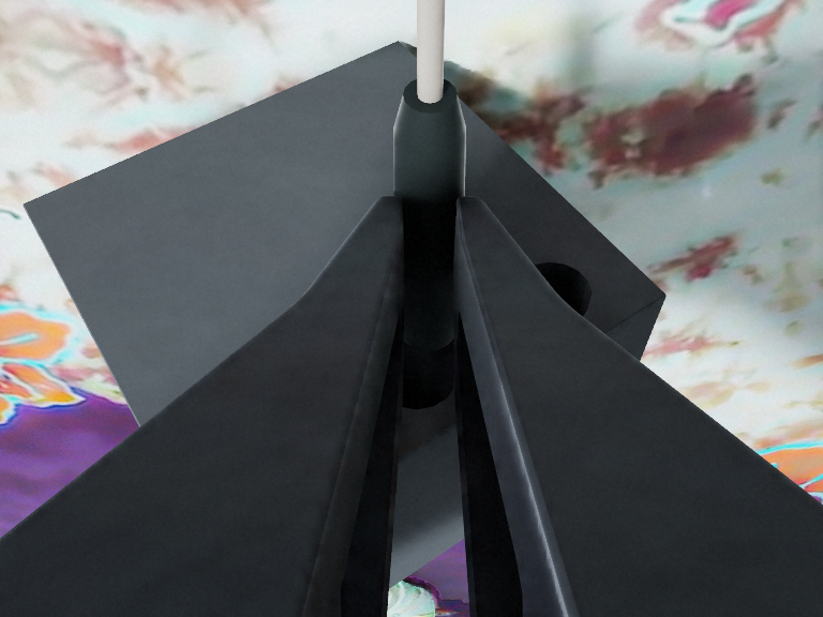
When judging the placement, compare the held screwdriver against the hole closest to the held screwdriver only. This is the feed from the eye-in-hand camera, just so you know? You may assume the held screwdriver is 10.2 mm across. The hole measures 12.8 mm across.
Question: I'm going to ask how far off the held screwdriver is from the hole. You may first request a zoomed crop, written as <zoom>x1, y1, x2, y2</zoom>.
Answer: <zoom>250, 120, 590, 460</zoom>
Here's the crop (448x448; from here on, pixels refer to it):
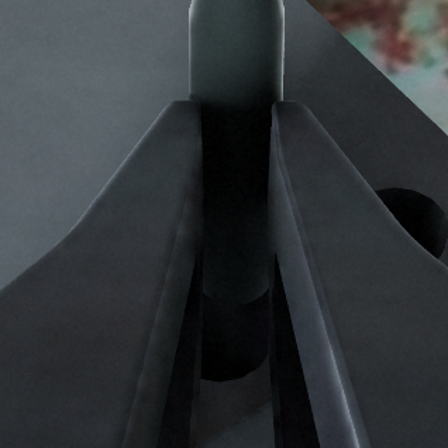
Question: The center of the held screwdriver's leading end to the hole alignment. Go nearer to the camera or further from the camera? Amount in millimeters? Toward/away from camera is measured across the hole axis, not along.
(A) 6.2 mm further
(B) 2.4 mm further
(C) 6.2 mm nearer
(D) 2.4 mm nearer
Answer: C
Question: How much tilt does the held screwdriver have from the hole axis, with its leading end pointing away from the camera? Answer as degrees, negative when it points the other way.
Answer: +1
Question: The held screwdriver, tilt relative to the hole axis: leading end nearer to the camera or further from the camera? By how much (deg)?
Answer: 1° further
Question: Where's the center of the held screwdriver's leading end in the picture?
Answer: (234, 279)
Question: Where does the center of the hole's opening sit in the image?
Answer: (219, 333)
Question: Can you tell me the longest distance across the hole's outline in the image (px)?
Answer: 109
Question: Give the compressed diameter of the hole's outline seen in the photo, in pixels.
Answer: 93
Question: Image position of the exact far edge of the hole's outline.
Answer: (219, 287)
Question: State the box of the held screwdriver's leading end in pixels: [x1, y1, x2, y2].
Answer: [198, 249, 269, 310]
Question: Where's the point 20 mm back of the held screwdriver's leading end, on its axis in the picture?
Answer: (234, 178)
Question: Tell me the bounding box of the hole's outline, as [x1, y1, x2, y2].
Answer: [165, 287, 274, 382]
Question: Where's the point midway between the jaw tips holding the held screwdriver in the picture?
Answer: (235, 151)
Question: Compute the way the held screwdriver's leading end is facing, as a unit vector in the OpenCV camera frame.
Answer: [0.01, 0.56, 0.83]
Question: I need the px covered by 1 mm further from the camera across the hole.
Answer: 7.2
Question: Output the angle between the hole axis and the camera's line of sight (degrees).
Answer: 30
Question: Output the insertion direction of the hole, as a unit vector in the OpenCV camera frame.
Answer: [0.02, 0.57, 0.82]
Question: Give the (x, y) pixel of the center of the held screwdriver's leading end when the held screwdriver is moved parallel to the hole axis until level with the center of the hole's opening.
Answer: (234, 289)
